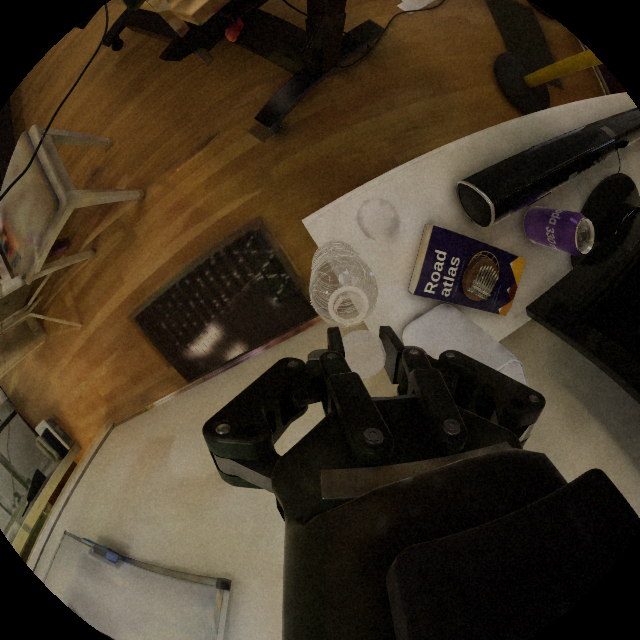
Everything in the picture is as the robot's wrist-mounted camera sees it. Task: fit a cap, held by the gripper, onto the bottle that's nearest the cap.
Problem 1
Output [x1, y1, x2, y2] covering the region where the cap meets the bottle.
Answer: [310, 270, 440, 400]
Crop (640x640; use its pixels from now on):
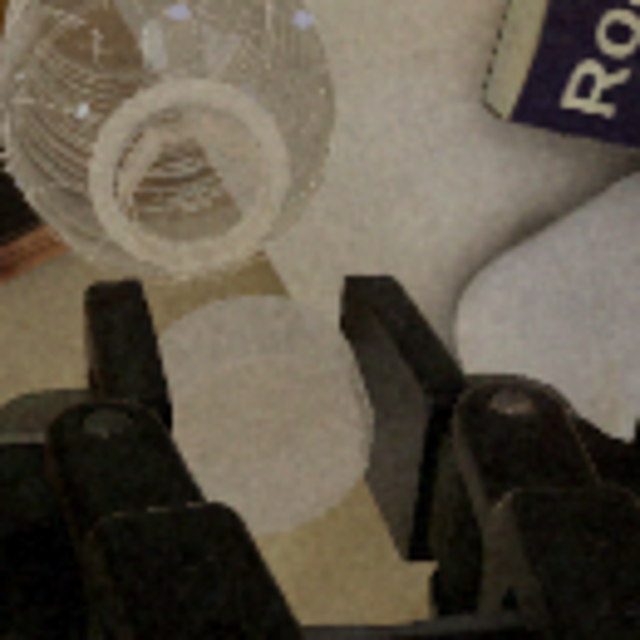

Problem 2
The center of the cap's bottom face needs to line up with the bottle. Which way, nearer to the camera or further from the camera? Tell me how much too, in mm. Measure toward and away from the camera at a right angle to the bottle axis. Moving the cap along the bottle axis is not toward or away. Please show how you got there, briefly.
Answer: Leading end at (246, 388), bottle at (198, 207)
Gap along the axis ≈ 34.1 mm
Pushed straight on, it lands at (214, 275)
Its miss has a component of 69.5 px further from the camera
Scale that way ≈ 6.0 px/mm
Offset = 69.5 / 6.0 = 11.6 mm
Final answer: nearer, 11.6 mm

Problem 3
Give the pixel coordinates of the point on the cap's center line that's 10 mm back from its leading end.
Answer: (257, 436)

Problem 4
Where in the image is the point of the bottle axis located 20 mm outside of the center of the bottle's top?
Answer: (214, 264)

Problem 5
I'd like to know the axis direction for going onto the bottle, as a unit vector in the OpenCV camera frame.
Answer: [-0.01, -0.41, 0.91]

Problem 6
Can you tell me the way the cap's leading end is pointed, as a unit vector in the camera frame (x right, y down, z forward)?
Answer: [-0.02, -0.50, 0.87]

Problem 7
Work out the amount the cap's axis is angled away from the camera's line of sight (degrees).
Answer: 37°
